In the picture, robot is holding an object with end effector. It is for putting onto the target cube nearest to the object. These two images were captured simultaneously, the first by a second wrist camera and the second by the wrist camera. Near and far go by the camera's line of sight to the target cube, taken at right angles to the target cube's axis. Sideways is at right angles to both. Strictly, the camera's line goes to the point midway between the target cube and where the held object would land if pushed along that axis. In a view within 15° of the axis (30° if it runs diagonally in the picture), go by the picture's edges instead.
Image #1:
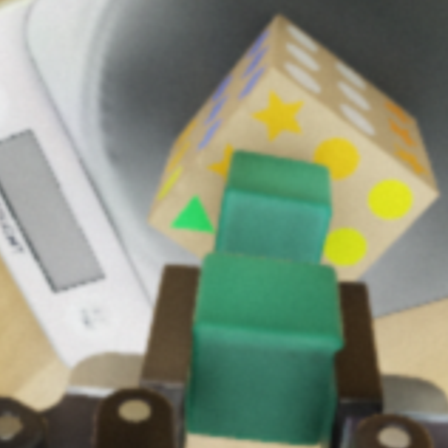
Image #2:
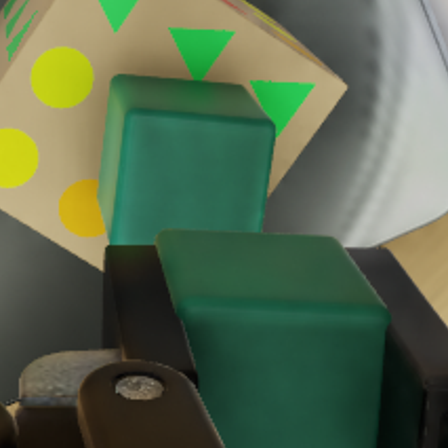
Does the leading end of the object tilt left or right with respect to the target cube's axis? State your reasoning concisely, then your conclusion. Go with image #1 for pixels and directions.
Leading end at [262, 309]
20 mm back along its center line: [260, 373]
If it were straight, that would be at [257, 370]
The difference has a component of 3.1 px right
At about 5.61 px/mm, that's 3.1 / 5.61 = 0.6 mm
Its rear end leans asin(0.6 / 20) = 2° that way, so its leading end points left
Final answer: Left
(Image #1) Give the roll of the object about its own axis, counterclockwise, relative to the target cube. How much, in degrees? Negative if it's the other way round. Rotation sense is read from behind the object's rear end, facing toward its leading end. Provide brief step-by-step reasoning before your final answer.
Across its leading end, its midline runs from [198, 301] to [326, 316]
Matched to the target cube, that would run from [198, 299] to [326, 318]
So it's rolled about 3° counterclockwise
Final answer: 3
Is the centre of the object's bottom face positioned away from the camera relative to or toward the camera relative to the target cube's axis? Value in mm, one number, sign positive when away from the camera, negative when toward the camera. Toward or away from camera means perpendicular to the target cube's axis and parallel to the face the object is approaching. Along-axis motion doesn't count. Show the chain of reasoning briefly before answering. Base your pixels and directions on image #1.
Image #1: leading end at [262, 309], target cube at [269, 246]
Image #2: leading end at [239, 315], target cube at [194, 190]
Let g be the gap along the axis, d the offset away from image #1's camera, and s the offset to the right in image #1
s ≈ -0.4 mm
In image #1 it looks 12.5 mm out along the axis: 0.49 g + 0.87 d = 12.5
In image #2 it looks 18.0 mm out along the axis: 0.38 g - 0.83 d - 0.4 s = 18.0
Solving: g = 35.1 mm, d = -5.4 mm
Final answer: -5.4
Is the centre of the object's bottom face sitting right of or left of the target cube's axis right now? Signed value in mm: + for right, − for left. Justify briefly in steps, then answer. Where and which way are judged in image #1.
Leading end at [262, 309], target cube at [269, 246]
Gap along the axis ≈ 34.8 mm
Pushed straight on, it lands at [269, 226]
Its miss has a component of 1.6 px left
Scale that way ≈ 4.29 px/mm
Offset = 1.6 / 4.29 = 0.4 mm
Final answer: -0.4
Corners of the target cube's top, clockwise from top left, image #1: [224, 190], [333, 209], [311, 300], [208, 282]
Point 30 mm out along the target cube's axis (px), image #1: [264, 318]
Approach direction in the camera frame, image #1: [0.05, -0.48, 0.88]
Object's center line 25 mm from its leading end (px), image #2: [277, 406]
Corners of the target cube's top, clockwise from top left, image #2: [127, 111], [279, 124], [258, 267], [110, 255]
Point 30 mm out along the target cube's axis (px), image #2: [230, 264]
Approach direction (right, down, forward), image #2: [-0.03, -0.21, 0.98]
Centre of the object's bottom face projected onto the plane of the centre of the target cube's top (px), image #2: [195, 221]
